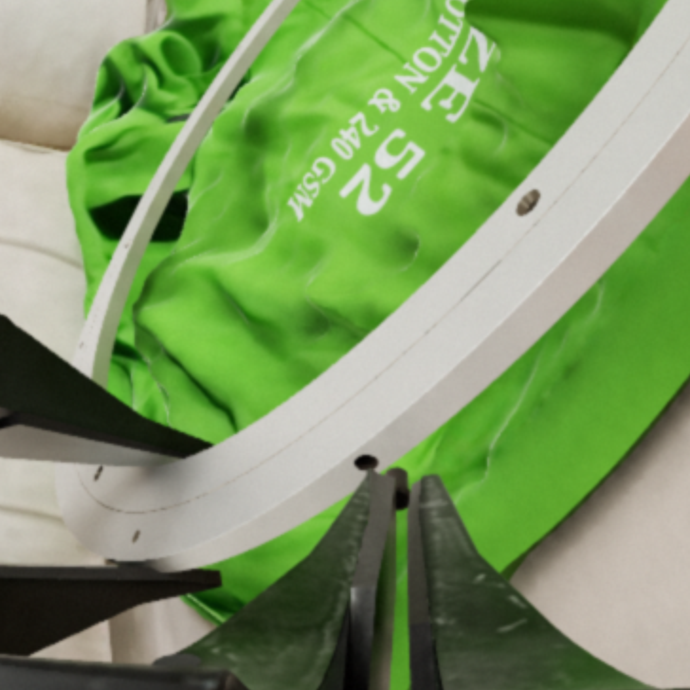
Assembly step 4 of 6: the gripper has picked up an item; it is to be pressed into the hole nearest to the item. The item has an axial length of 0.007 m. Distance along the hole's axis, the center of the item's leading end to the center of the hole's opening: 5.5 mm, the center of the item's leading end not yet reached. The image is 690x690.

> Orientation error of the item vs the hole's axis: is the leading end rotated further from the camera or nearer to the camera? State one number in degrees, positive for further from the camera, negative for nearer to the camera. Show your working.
Leading end at (396, 476)
10 mm back along its center line: (398, 512)
If it were straight, that would be at (397, 522)
The difference has a component of 8.6 px nearer to the camera
At about 3.58 px/mm, that's 8.6 / 3.58 = 2.4 mm
Its back end leans asin(2.4 / 10) = 14° that way, so its leading end points further from the camera
So: 14

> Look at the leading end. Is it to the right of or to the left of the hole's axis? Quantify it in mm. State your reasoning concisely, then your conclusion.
Leading end at (396, 476), hole at (366, 462)
Gap along the axis ≈ 5.5 mm
Pushed straight in, it lands at (395, 453)
Its miss has a component of 29.3 px to the right
Scale that way ≈ 5.56 px/mm
Offset = 29.3 / 5.56 = 5.3 mm
So: Right, 5.3 mm

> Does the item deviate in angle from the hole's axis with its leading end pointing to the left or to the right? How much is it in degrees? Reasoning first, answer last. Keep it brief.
Leading end at (396, 476)
10 mm back along its center line: (398, 512)
If it were straight, that would be at (397, 522)
The difference has a component of 0.4 px to the right
At about 6.0 px/mm, that's 0.4 / 6.0 = 0.1 mm
Its back end leans asin(0.1 / 10) = 1° that way, so its leading end points to the left
So: Left, 1 deg

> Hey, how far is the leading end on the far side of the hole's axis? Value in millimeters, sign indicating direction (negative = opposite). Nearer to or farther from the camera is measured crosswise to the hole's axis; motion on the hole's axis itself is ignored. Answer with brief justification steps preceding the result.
Leading end at (396, 476), hole at (366, 462)
Gap along the axis ≈ 5.5 mm
Pushed straight in, it lands at (395, 453)
Its miss has a component of 9.5 px nearer to the camera
Scale that way ≈ 3.62 px/mm
Offset = 9.5 / 3.62 = 2.6 mm
So: -2.6
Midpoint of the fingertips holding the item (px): (399, 469)
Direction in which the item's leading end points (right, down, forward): [-0.05, -0.49, 0.87]
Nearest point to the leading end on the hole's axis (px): (366, 486)
